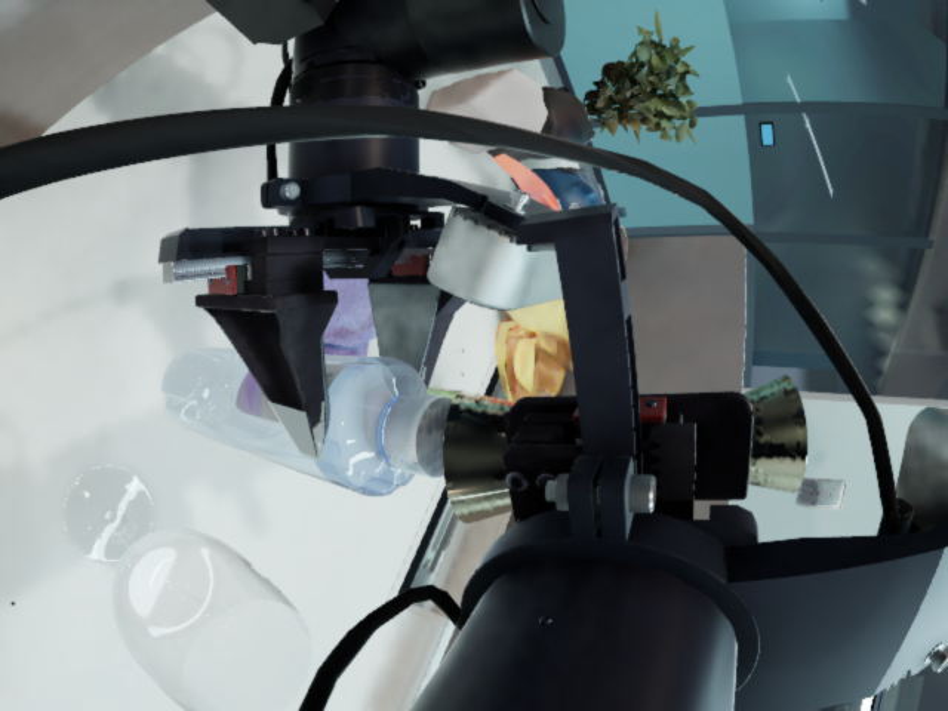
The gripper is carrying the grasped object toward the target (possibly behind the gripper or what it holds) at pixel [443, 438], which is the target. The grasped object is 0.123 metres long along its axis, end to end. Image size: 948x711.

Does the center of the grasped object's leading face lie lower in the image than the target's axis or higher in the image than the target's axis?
lower
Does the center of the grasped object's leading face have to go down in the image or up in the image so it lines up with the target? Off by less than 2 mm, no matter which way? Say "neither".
up
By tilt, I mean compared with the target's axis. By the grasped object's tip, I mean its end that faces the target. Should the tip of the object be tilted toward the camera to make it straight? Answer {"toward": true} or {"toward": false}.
{"toward": false}
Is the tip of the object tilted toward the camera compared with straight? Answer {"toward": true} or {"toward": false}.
{"toward": true}
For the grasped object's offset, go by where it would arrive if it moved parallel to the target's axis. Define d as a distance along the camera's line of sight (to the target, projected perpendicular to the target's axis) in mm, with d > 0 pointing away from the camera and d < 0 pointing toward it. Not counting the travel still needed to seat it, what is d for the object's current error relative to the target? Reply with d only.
3.1
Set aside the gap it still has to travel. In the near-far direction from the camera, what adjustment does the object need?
Move it nearer the camera.
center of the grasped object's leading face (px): (468, 457)
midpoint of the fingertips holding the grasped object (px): (652, 425)
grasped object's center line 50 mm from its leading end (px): (596, 451)
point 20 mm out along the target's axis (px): (485, 445)
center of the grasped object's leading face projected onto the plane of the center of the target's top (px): (445, 452)
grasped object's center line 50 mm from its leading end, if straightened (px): (589, 477)
